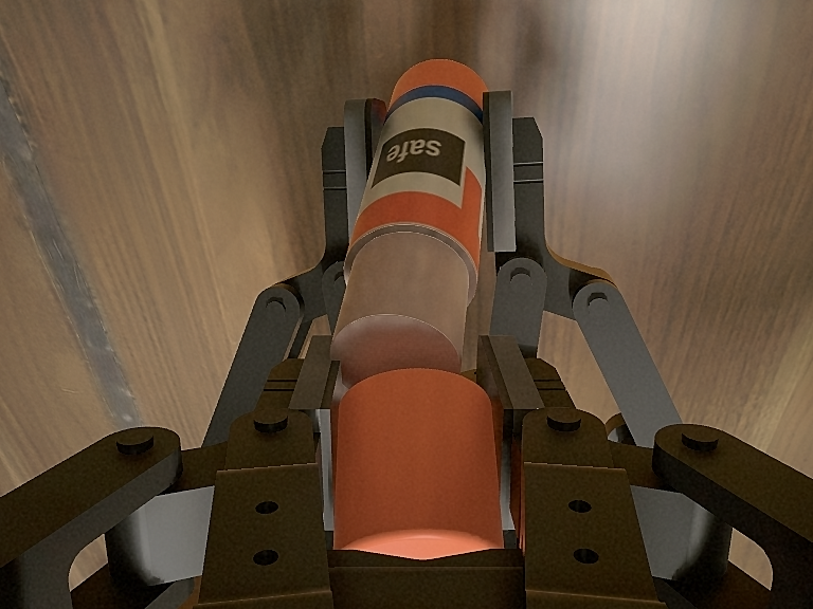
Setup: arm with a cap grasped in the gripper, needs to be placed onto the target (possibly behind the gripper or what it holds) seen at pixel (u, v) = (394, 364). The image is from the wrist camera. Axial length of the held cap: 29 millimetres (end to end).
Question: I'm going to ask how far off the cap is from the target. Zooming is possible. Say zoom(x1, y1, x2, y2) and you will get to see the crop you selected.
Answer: zoom(240, 229, 620, 609)
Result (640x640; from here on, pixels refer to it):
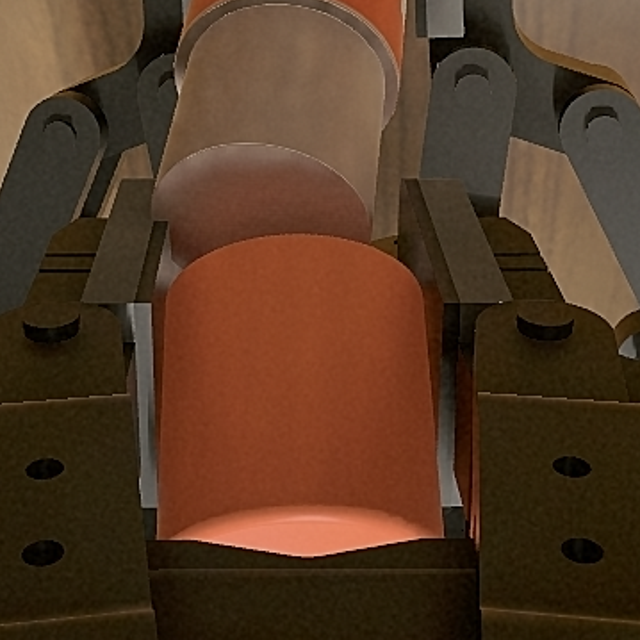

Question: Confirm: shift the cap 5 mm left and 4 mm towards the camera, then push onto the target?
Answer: Not yet. Tilt the cap's back end 8° left and 8° towards the camera, pivoting on its leading end. Then make that move, and guide it straight on.
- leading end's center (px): (294,306)
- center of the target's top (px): (259,226)
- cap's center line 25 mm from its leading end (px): (300,537)
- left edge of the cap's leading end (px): (165,302)
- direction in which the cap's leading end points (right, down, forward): [-0.01, -0.77, 0.63]
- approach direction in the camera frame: [0.12, -0.66, 0.74]
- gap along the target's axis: 6 mm
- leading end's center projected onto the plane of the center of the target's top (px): (300,261)
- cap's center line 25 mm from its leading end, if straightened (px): (264,515)
